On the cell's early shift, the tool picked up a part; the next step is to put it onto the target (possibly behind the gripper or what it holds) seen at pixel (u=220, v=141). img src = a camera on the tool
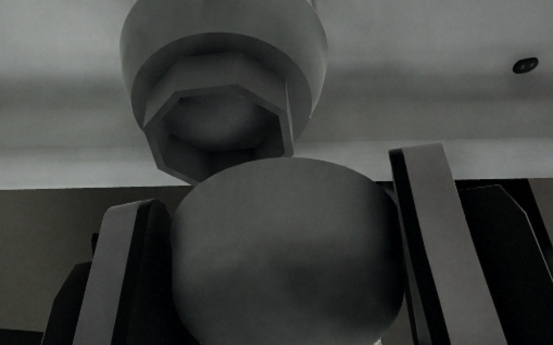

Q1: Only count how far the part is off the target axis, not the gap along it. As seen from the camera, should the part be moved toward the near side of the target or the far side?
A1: far
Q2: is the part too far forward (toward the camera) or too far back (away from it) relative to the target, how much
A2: too far forward, 5.2 mm
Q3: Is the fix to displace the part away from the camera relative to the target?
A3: Yes
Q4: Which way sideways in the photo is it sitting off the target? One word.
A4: right
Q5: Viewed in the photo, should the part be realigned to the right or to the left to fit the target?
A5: Left
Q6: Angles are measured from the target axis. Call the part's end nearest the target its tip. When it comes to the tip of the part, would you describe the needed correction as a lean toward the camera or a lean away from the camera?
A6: Toward
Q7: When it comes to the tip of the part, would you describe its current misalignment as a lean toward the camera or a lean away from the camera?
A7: Away
